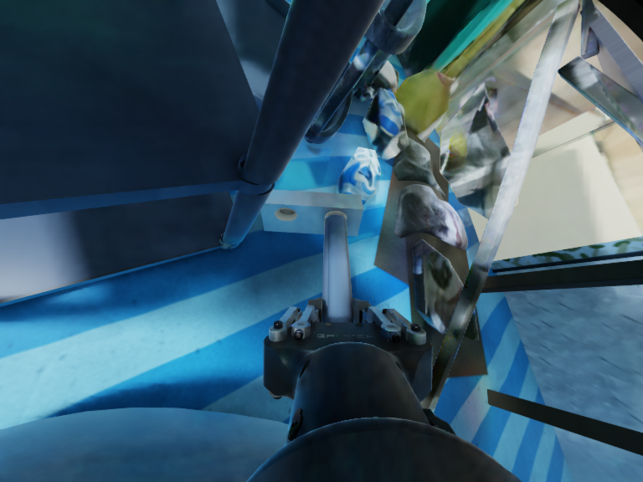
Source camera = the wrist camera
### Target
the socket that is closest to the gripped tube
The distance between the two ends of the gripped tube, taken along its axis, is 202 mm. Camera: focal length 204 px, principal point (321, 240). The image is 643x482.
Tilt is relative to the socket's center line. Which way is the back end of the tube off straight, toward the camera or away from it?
Away from the camera, by 4°.
